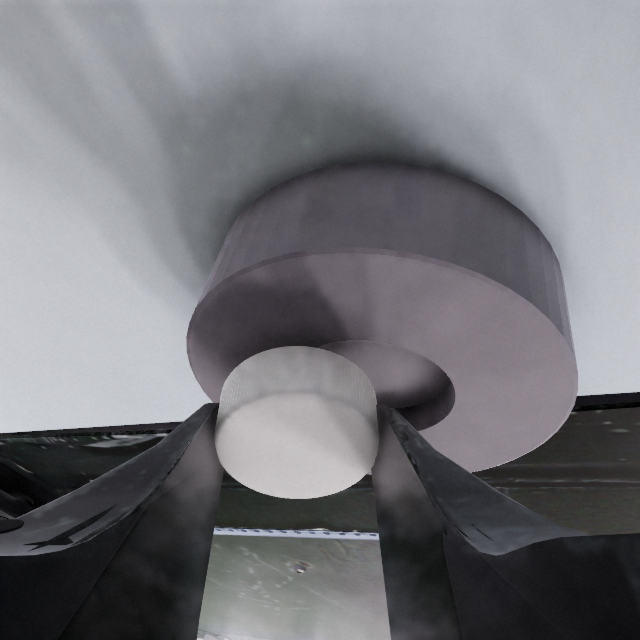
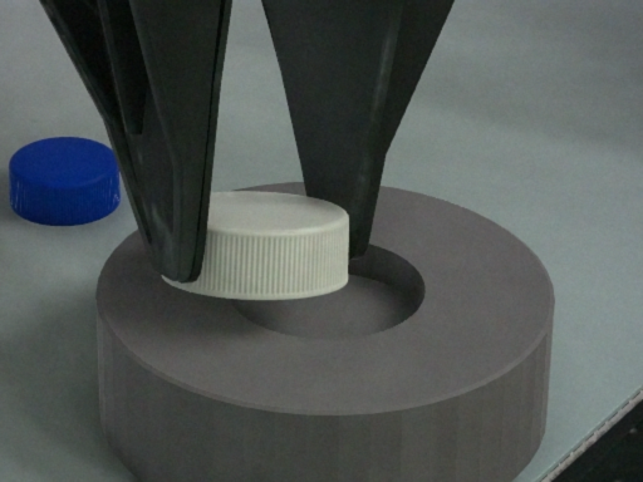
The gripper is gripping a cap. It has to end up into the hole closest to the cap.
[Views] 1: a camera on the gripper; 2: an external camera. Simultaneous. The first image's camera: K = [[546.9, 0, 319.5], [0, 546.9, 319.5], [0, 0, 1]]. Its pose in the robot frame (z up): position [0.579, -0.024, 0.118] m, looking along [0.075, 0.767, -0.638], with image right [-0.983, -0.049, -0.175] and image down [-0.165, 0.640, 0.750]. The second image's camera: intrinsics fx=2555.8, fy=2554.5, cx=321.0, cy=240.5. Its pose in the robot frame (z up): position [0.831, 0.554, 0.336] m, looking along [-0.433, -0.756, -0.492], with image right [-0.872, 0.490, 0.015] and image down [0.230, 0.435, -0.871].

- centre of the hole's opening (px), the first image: (370, 392)
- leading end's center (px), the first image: (298, 405)
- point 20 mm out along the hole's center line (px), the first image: (361, 456)
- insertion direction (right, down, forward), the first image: [0.17, -0.75, 0.64]
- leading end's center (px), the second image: (254, 276)
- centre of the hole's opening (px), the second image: (325, 287)
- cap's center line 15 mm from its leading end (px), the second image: (256, 213)
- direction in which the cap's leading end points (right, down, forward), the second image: [-0.04, 0.97, 0.23]
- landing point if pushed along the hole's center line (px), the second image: (254, 307)
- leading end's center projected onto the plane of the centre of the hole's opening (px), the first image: (304, 381)
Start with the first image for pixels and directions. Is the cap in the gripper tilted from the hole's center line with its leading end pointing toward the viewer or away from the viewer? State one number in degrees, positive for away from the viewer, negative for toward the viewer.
14
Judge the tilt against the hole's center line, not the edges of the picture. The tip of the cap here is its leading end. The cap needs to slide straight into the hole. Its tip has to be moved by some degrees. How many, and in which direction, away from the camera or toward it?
14 degrees, toward the camera.
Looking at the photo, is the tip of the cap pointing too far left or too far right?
It's pointing too far left.
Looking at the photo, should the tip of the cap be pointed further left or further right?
It should be pointed further right.
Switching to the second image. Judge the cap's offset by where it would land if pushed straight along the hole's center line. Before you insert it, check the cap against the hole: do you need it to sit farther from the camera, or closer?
Farther
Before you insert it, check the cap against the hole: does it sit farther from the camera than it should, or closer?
Closer
